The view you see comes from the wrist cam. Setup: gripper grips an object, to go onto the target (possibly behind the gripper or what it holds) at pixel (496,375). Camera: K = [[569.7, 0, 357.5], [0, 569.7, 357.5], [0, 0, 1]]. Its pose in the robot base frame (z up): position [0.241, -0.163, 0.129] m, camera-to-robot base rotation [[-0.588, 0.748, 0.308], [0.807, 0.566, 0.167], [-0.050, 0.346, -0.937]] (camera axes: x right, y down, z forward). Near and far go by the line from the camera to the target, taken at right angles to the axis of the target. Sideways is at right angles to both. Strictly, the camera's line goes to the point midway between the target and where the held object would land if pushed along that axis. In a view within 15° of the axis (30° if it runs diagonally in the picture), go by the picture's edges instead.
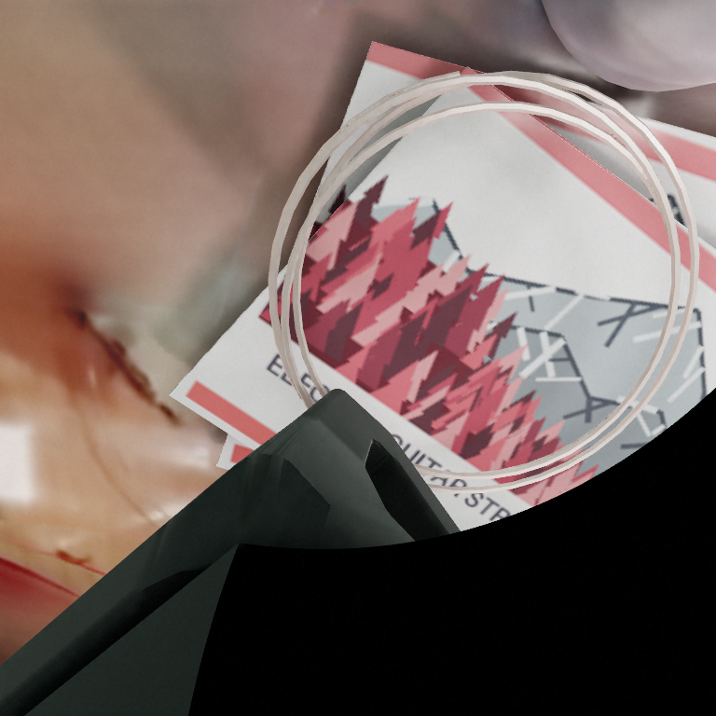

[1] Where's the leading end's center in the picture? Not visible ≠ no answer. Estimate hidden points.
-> (478, 298)

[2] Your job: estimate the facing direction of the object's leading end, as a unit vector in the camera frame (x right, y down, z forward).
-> [0.03, -0.35, 0.93]

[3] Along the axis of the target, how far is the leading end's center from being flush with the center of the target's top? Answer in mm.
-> 25.4 mm

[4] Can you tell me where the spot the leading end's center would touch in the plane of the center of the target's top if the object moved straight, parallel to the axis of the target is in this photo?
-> (460, 267)

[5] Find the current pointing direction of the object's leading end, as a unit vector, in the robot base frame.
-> [0.01, -0.02, -1.00]

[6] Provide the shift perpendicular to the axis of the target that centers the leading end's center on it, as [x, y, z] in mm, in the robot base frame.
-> [13.9, 21.6, 0.0]

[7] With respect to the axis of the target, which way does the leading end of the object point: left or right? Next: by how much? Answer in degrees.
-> Left, 1 degree

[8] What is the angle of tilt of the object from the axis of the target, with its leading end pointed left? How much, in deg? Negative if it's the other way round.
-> 1

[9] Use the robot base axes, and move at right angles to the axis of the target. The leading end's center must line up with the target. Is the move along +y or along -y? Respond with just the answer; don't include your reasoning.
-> +y

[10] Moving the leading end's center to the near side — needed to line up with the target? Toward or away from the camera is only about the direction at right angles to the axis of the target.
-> No

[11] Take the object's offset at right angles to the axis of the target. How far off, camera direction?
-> 25.4 mm too close to the camera.

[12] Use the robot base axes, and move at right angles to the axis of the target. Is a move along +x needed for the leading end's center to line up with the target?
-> Yes
